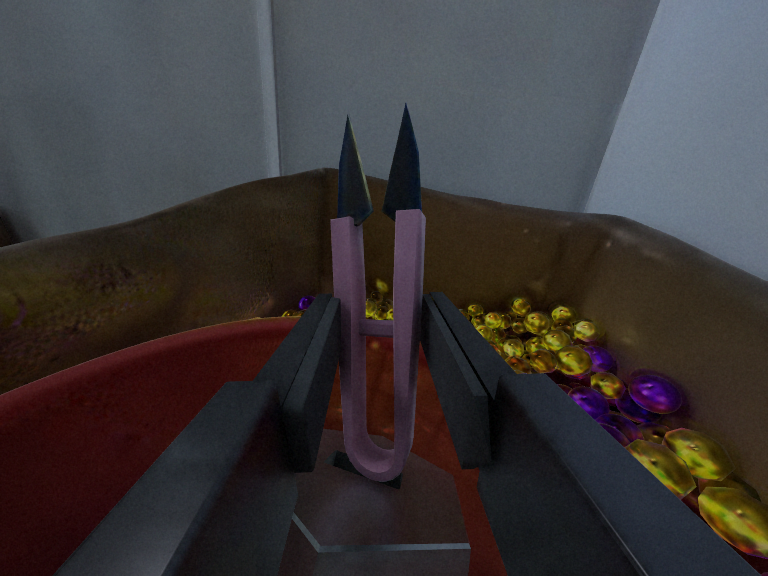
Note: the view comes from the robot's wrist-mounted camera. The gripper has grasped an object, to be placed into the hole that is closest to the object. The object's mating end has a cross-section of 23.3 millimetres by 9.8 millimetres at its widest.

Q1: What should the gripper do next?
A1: Swing the object's rear end 12° right and 16° farther from the camera, pivoting on its leading end. Turn it 9° counterclockwise, as seen from its rear end. Shift the object 4.7 mm left and 2.8 mm farther from the camera. Then slide it straight in.

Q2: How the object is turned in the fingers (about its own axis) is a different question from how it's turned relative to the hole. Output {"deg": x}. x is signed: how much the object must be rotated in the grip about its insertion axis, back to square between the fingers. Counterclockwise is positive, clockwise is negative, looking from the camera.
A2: {"deg": 22}

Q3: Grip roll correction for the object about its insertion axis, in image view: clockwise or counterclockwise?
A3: counterclockwise

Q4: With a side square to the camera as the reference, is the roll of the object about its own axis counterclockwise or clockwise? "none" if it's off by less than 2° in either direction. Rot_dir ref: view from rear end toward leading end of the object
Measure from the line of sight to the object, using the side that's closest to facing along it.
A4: Clockwise
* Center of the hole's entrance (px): (364, 467)
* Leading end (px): (379, 469)
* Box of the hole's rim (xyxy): [323, 449, 403, 490]
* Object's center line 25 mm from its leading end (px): (378, 388)
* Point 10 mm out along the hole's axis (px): (371, 433)
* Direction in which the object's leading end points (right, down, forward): [0.01, 1.00, 0.01]
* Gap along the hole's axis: 1.8 mm
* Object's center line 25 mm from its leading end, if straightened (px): (396, 384)
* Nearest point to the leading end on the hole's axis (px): (365, 461)
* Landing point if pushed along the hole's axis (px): (378, 476)
